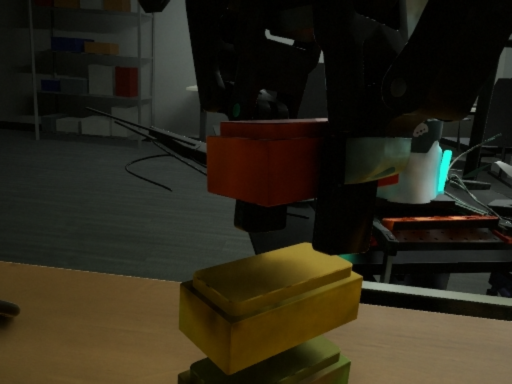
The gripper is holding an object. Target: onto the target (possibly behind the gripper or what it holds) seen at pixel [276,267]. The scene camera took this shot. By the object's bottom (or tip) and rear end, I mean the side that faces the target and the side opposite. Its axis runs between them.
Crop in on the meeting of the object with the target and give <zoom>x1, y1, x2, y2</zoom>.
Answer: <zoom>130, 10, 440, 320</zoom>
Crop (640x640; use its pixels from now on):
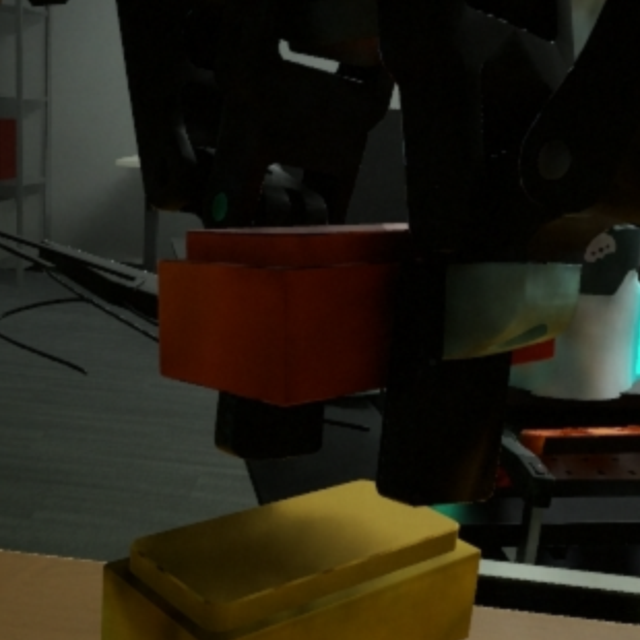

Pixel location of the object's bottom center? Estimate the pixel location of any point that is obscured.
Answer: [365, 367]

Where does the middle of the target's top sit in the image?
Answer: [302, 532]

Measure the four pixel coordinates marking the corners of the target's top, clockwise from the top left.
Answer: [121, 540], [366, 476], [468, 525], [213, 609]

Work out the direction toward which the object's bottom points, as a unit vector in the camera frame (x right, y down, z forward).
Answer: [0.01, 0.98, 0.18]

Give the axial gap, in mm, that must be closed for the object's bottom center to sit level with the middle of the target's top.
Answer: 31.2 mm

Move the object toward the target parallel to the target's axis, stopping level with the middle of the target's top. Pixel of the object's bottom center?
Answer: [349, 533]

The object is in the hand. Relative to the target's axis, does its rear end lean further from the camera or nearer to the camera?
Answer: further

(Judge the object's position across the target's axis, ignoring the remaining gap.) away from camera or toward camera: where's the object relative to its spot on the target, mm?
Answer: away from camera, 1.6 mm

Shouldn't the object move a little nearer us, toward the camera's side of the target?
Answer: Yes

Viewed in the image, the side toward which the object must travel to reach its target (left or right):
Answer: Left

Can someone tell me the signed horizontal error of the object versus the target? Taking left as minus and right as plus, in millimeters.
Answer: +8.3 mm

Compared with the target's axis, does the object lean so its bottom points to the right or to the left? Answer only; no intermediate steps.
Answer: right
